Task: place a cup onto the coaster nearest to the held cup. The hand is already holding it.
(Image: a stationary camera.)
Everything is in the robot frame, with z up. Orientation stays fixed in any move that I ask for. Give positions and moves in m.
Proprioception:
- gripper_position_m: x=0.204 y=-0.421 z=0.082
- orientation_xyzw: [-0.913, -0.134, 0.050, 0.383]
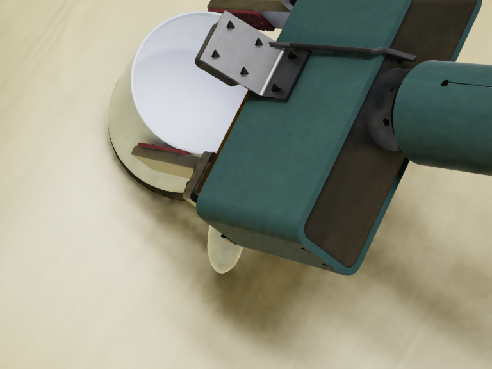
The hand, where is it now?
x=0.204 y=-0.421 z=0.082
